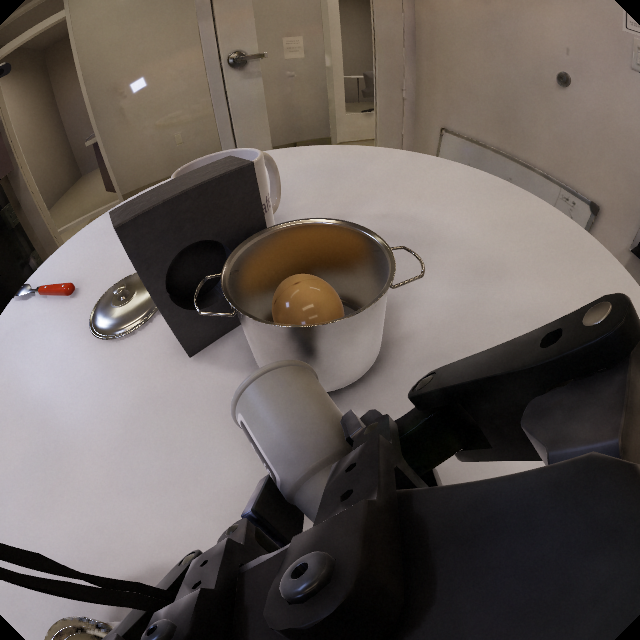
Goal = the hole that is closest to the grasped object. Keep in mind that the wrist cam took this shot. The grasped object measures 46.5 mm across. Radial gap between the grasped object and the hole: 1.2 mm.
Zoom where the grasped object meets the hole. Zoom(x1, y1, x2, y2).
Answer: zoom(160, 230, 490, 560)
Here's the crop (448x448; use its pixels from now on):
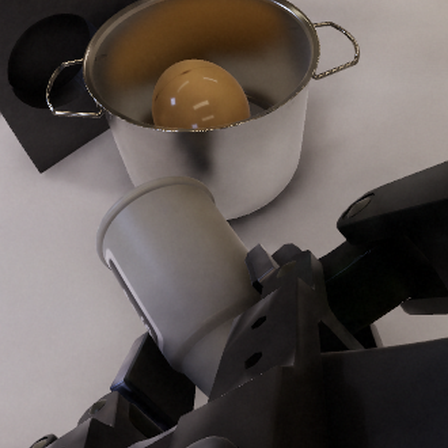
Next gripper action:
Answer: Tilt the grasped object's tail end 6 degrees right and 10 degrees to the far side, pivoting on its leading end. Move the grasped object 12.1 mm right and 18.3 mm to the near side. Then push it straight in.
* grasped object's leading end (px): (154, 224)
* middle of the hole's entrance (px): (57, 63)
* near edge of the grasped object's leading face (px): (123, 191)
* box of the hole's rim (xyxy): [7, 13, 103, 108]
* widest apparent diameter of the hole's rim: 105 px
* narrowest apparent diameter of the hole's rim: 84 px
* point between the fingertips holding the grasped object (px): (218, 312)
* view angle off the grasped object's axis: 51 degrees
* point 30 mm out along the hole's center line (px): (84, 94)
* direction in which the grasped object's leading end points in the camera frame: [-0.52, -0.49, 0.70]
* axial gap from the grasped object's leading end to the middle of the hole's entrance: 86.7 mm
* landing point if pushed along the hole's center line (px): (56, 103)
